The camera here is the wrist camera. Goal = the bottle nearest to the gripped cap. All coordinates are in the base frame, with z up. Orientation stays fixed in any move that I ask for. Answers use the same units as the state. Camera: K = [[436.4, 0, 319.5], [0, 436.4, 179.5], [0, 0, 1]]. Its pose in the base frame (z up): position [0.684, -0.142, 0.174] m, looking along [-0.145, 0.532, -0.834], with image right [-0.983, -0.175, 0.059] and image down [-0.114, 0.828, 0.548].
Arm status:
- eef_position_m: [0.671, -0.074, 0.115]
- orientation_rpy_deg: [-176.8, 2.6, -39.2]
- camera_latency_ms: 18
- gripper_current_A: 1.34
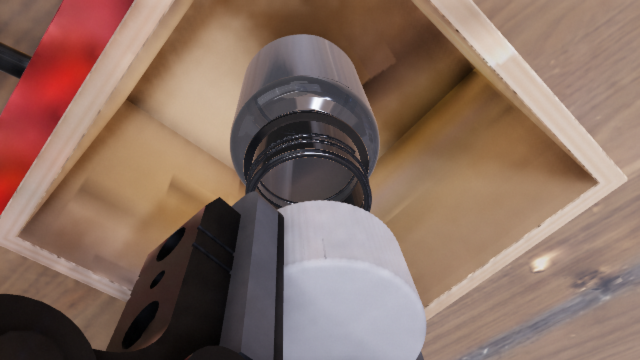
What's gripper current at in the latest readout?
1.34 A
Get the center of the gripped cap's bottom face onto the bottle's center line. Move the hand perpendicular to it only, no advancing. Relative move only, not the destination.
[0.001, 0.000, 0.000]
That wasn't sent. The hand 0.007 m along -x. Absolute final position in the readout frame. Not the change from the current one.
[0.664, -0.074, 0.115]
